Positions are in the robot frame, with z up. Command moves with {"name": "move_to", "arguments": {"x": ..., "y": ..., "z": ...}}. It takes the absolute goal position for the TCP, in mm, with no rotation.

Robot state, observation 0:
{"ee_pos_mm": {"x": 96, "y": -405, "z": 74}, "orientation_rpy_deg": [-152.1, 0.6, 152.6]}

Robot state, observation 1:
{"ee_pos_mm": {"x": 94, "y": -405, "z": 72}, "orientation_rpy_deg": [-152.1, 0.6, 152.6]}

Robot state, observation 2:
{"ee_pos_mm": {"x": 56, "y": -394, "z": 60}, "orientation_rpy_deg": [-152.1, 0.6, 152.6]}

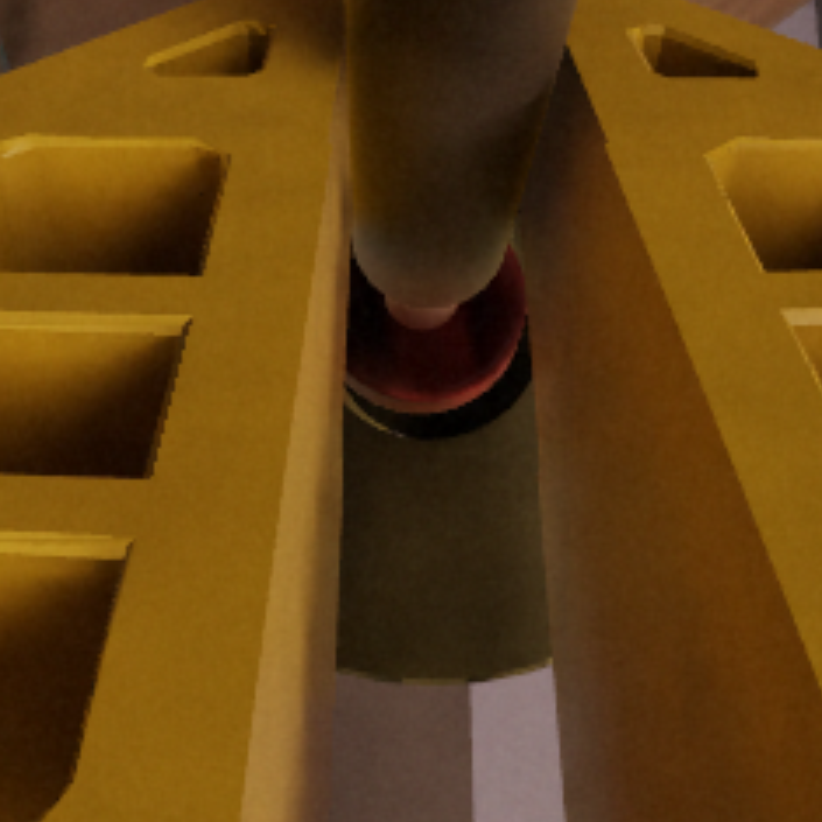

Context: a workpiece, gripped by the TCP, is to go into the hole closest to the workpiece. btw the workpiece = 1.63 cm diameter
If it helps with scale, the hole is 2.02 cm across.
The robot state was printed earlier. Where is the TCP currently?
{"x": 56, "y": -394, "z": 60}
